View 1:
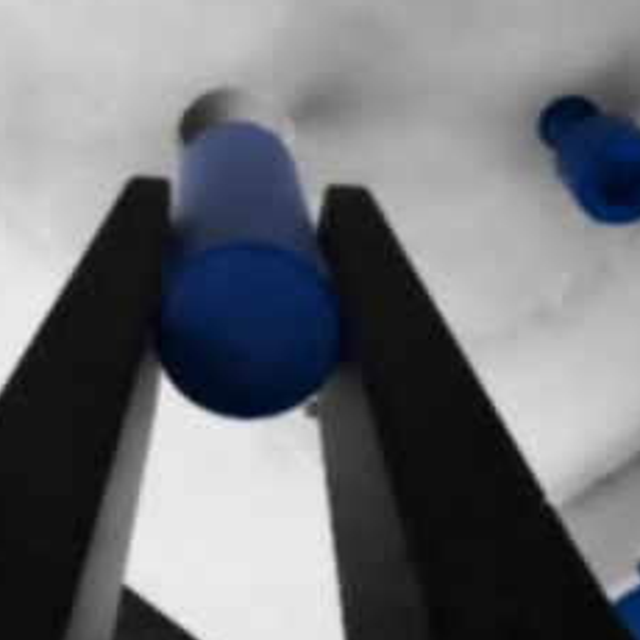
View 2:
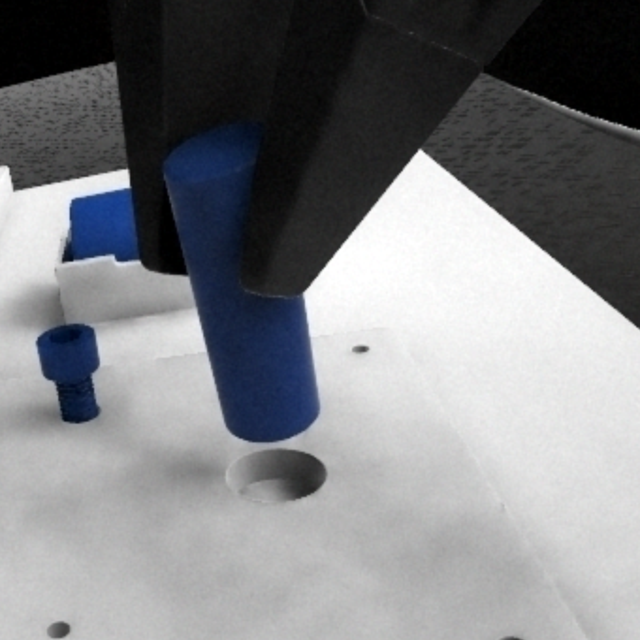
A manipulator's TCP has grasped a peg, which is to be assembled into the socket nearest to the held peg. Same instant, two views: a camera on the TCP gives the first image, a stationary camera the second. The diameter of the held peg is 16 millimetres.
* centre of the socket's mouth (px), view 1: [234, 140]
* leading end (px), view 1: [236, 178]
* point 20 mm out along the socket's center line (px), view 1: [241, 205]
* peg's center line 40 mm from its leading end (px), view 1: [245, 292]
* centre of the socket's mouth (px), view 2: [275, 473]
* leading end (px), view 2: [271, 413]
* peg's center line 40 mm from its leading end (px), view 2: [231, 208]
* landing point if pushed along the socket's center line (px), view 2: [274, 475]
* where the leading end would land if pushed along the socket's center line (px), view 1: [233, 137]
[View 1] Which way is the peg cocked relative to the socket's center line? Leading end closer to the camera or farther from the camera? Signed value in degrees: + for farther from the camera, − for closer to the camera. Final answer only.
+12
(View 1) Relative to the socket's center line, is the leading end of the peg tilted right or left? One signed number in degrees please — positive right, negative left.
0
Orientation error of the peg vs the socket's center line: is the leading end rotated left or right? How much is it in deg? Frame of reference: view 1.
0°
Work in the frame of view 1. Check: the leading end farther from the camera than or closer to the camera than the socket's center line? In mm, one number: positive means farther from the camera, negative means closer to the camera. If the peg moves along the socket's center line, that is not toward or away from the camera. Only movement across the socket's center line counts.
-0.5
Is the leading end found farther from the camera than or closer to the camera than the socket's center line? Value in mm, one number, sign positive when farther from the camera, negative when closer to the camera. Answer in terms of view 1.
-0.5
